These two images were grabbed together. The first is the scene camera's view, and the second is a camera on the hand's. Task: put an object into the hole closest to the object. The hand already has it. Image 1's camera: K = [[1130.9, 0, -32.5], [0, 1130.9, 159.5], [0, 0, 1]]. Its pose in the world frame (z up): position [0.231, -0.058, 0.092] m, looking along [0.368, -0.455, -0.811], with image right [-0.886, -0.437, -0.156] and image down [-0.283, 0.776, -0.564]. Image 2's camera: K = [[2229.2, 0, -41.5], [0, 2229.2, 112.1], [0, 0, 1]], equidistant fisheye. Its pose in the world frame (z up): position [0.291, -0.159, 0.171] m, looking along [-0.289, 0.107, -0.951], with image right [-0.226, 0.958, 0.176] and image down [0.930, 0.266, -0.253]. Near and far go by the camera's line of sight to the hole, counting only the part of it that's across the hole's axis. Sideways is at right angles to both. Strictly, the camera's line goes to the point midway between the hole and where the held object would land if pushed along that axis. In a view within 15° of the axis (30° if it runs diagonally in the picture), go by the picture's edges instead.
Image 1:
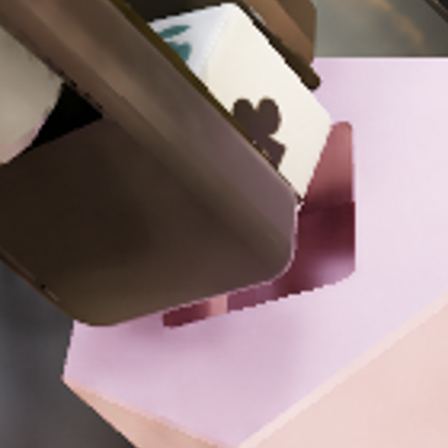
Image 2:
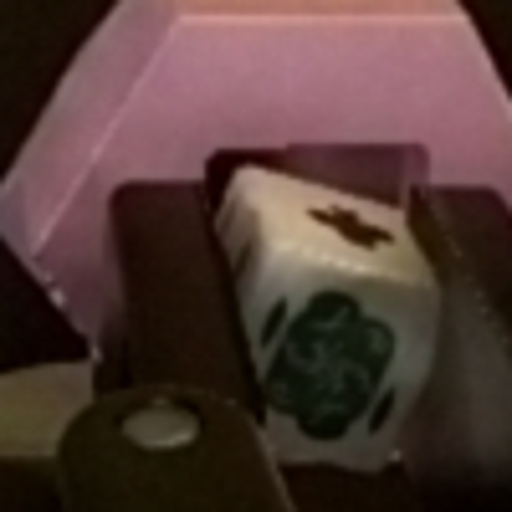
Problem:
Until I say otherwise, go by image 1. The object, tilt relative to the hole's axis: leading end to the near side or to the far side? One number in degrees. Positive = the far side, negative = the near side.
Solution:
-1
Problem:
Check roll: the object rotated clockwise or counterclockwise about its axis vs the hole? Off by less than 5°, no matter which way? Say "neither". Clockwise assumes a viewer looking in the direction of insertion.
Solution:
Clockwise
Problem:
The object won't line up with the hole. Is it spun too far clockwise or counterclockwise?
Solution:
It's spun 19° too far clockwise.
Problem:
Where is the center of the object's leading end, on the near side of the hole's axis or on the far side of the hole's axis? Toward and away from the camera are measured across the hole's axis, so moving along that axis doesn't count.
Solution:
Far side
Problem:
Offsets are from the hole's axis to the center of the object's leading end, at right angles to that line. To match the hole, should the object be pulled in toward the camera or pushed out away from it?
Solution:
Pulled in
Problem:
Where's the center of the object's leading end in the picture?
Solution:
(235, 198)
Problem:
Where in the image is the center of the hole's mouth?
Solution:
(257, 223)
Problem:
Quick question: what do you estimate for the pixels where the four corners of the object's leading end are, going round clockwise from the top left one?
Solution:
(198, 137), (344, 119), (280, 273), (133, 272)
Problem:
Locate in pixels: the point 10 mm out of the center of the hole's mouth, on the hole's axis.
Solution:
(193, 152)
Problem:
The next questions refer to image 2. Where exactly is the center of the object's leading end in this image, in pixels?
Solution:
(293, 274)
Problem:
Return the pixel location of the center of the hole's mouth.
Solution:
(312, 251)
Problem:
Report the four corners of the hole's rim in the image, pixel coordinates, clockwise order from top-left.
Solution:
(203, 143), (431, 141), (414, 353), (194, 357)
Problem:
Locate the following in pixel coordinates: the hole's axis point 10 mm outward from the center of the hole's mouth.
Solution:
(332, 303)
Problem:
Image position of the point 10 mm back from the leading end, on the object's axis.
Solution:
(312, 330)
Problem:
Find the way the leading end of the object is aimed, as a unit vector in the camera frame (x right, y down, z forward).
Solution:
[-0.01, -0.36, 0.93]
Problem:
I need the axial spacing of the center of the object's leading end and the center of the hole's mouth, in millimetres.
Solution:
2
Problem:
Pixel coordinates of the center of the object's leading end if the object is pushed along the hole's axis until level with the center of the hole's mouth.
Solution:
(290, 264)
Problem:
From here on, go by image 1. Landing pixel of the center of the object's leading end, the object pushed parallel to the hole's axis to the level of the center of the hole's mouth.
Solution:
(247, 212)
